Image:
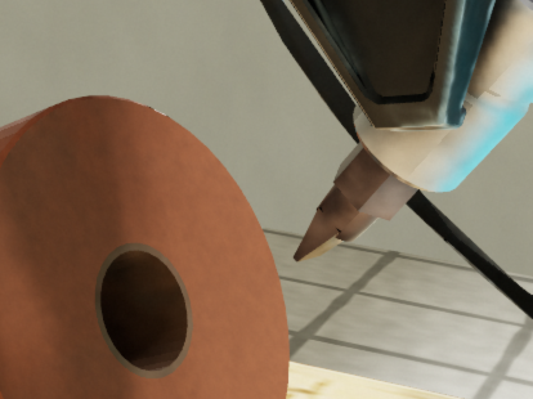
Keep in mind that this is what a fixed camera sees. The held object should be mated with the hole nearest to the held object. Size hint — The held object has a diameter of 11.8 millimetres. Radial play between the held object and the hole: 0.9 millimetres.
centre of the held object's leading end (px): (306,256)
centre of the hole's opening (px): (144,310)
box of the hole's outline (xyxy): [100, 250, 187, 371]
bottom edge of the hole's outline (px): (160,370)
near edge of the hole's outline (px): (103,321)
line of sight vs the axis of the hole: 48°
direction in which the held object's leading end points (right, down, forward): [-0.41, 0.63, 0.66]
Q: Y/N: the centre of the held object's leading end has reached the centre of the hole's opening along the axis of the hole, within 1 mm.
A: no
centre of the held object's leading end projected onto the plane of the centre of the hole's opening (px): (135,301)
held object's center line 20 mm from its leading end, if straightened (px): (485,210)
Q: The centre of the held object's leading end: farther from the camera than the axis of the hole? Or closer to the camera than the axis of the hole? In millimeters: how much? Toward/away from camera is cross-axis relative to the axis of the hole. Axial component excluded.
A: 1.1 mm closer
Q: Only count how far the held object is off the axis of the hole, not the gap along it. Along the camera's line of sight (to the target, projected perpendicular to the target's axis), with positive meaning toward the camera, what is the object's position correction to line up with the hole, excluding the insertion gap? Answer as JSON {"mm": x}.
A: {"mm": -1.1}
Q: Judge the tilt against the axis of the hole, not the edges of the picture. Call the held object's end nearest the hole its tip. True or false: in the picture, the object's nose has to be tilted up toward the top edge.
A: True
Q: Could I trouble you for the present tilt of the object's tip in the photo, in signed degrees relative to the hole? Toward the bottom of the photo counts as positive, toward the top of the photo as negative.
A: +29°
